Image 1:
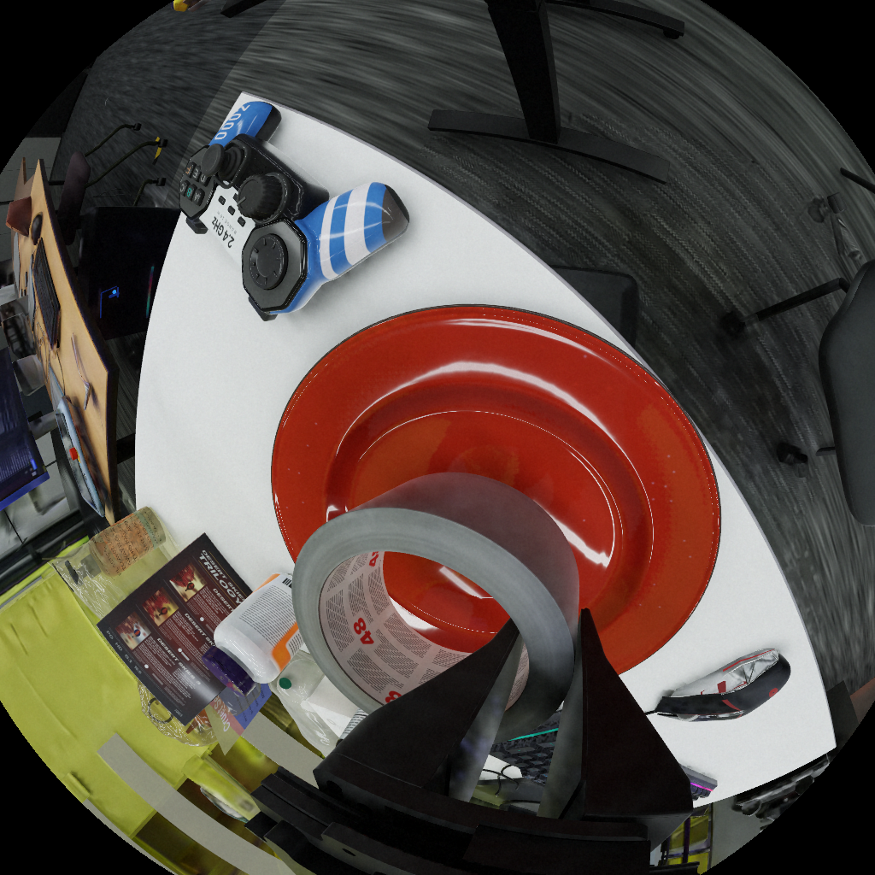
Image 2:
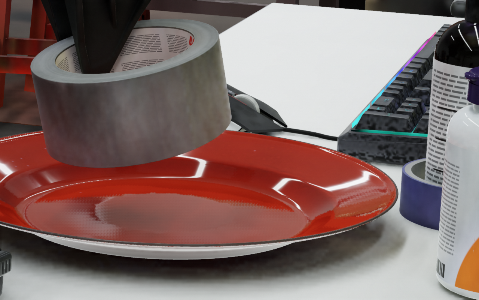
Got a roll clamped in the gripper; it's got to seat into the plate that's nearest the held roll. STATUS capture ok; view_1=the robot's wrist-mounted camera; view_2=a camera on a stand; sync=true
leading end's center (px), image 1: [459, 587]
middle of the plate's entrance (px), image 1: [465, 572]
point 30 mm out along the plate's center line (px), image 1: [447, 613]
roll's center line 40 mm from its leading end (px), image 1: [422, 641]
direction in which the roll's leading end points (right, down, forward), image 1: [0.36, -0.11, 0.92]
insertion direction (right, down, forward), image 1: [0.33, -0.34, 0.88]
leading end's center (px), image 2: [139, 130]
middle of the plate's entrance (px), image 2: [166, 177]
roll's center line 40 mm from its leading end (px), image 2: [126, 62]
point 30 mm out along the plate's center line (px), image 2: [168, 124]
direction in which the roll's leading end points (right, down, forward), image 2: [0.15, 0.92, 0.36]
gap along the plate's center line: 26.5 mm
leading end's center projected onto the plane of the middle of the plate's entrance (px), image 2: [137, 177]
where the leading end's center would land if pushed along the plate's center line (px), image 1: [474, 550]
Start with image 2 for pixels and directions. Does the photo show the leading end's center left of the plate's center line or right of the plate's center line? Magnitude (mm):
left, 15.9 mm
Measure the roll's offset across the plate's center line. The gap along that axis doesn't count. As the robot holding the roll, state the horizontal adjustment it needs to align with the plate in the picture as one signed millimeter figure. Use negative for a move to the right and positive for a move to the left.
-15.9 mm
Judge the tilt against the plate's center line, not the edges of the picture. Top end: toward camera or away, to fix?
away
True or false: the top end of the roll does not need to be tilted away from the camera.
False
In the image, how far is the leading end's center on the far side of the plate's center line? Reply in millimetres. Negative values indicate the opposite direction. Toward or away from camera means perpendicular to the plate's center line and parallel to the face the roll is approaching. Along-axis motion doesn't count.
-2.8
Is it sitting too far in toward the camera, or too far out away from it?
Too far in toward the camera
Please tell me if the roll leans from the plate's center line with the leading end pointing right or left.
right
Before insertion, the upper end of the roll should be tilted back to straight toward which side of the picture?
Right
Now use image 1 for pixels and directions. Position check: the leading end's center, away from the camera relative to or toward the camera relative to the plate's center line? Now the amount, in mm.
toward, 16.1 mm
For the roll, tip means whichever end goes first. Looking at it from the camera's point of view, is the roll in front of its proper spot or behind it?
front
